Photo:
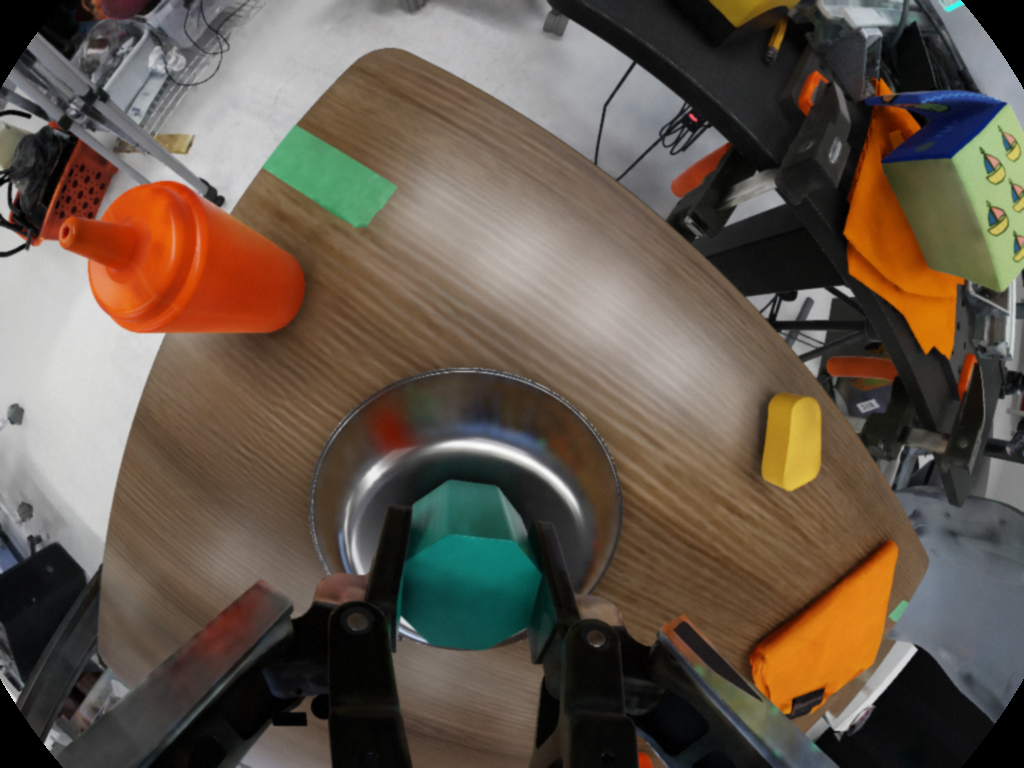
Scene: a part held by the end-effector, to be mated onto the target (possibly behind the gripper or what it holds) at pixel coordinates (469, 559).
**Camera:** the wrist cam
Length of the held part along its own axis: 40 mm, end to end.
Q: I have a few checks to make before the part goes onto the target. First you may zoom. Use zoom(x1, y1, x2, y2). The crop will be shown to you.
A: zoom(170, 278, 660, 768)
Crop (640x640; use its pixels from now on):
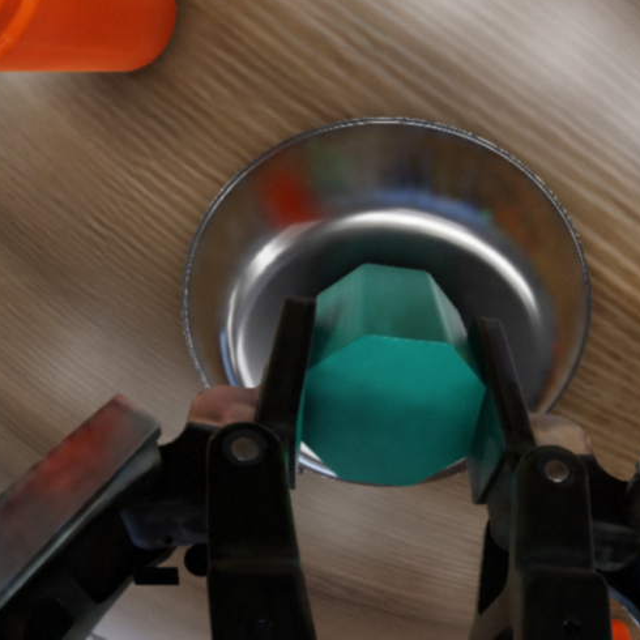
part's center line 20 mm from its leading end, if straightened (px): [386, 368]
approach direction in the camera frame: [-0.13, -0.10, 0.99]
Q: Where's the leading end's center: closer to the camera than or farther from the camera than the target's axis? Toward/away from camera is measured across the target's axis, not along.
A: closer
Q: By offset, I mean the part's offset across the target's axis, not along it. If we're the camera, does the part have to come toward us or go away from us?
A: away from us
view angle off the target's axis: 31°
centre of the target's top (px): [391, 368]
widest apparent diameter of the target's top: 318 px
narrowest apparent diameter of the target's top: 270 px
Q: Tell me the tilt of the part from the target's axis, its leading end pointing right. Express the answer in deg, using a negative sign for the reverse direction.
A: -1
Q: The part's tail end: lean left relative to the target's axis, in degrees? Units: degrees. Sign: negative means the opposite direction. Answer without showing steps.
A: -1
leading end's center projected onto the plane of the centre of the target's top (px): [384, 325]
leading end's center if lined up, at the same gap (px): [391, 373]
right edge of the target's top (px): [549, 354]
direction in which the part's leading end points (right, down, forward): [-0.14, -0.10, 0.98]
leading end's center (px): [384, 330]
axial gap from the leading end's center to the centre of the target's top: 3.0 mm
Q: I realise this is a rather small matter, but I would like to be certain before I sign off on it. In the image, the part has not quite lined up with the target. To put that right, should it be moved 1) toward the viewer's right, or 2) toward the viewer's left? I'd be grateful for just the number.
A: 1
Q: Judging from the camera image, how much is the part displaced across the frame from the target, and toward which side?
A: 1.1 mm toward the left
